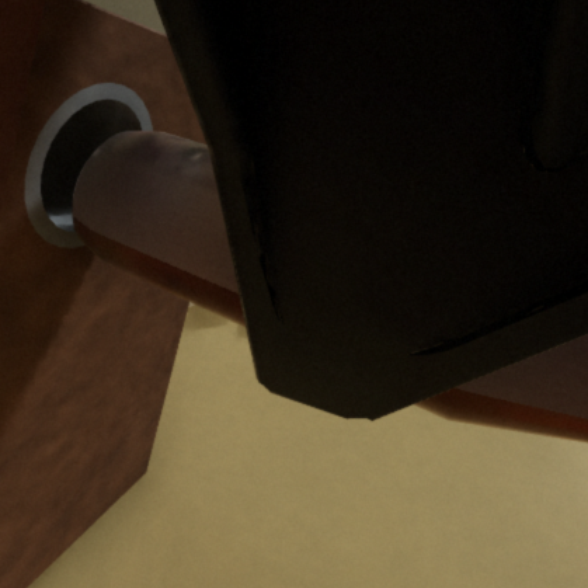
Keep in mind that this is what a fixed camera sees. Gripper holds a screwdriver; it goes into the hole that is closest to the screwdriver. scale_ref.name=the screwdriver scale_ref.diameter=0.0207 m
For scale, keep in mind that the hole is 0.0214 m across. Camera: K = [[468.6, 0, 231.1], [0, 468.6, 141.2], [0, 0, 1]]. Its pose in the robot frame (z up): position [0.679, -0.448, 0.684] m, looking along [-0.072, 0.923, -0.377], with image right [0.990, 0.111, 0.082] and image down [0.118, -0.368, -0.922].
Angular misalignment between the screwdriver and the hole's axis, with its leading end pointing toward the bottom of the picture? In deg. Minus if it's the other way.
1
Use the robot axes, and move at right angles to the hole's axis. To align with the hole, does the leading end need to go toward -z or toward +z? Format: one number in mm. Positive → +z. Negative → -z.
2
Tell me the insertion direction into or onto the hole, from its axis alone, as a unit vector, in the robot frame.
[-0.91, 0.41, 0.00]
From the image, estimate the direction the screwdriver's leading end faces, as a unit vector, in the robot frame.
[-0.93, 0.36, 0.01]
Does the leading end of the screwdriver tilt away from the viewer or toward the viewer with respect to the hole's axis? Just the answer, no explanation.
Toward
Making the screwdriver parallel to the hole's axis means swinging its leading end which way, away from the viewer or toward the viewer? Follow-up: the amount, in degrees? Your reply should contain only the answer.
Away, 3 deg
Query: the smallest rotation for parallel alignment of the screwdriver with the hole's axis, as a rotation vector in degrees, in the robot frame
[0, -1, -3]
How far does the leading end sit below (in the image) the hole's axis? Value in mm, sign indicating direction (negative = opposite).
2
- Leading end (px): (108, 186)
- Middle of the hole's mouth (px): (98, 166)
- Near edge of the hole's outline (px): (49, 146)
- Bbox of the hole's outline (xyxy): [41, 99, 143, 232]
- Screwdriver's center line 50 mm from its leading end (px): (458, 317)
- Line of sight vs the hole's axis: 50 deg
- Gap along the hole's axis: 3 mm
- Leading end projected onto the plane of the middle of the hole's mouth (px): (94, 180)
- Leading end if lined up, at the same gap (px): (112, 172)
